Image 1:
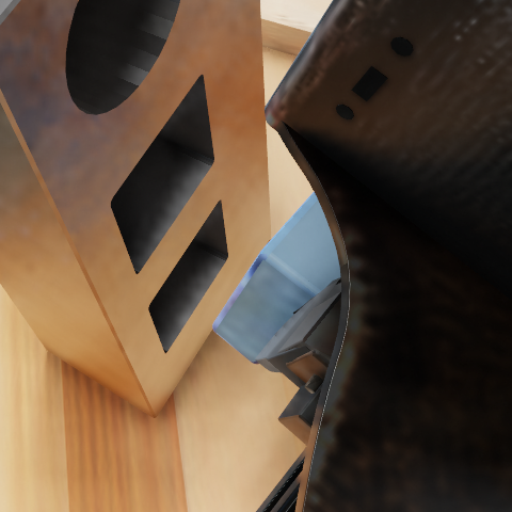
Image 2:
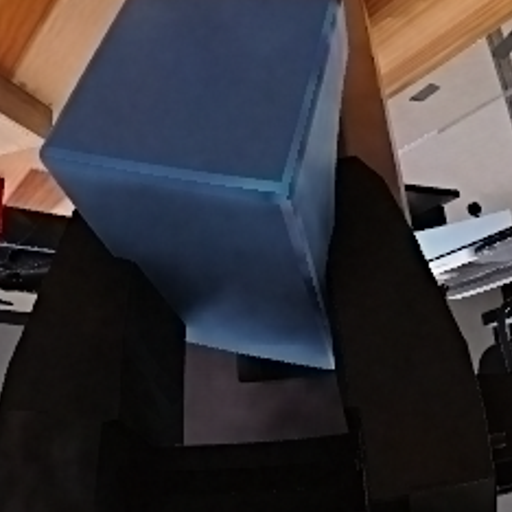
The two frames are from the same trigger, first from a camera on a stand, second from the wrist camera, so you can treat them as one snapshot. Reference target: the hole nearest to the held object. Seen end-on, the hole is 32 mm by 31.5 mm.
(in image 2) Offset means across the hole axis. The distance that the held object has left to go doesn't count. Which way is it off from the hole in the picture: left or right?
Right
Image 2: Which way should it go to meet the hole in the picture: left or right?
Left
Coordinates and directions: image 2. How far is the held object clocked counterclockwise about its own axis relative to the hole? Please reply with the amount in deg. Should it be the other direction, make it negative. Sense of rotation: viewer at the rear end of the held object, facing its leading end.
-16.8
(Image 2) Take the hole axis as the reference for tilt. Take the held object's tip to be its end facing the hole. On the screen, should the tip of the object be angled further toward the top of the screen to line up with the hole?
Yes
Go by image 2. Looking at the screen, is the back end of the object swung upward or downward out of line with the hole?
upward
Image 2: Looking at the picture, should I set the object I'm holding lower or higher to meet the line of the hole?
lower
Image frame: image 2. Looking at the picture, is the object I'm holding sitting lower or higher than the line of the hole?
higher
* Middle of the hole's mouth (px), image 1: (167,179)
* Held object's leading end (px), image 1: (275,243)
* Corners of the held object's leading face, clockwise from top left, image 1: (347,152), (287,238), (207,329), (259,250)
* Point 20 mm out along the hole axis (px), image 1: (260,223)
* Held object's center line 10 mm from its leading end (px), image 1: (321,278)
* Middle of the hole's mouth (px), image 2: (299,306)
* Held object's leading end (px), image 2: (278,285)
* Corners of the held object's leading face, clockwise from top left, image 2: (227,209), (368,227), (338,372), (184,342)
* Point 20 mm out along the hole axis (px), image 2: (275,295)
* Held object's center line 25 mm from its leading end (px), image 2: (252,224)
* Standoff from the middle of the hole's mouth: 2.41 cm
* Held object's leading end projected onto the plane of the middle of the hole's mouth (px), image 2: (306,301)
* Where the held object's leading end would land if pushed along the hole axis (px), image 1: (163,189)
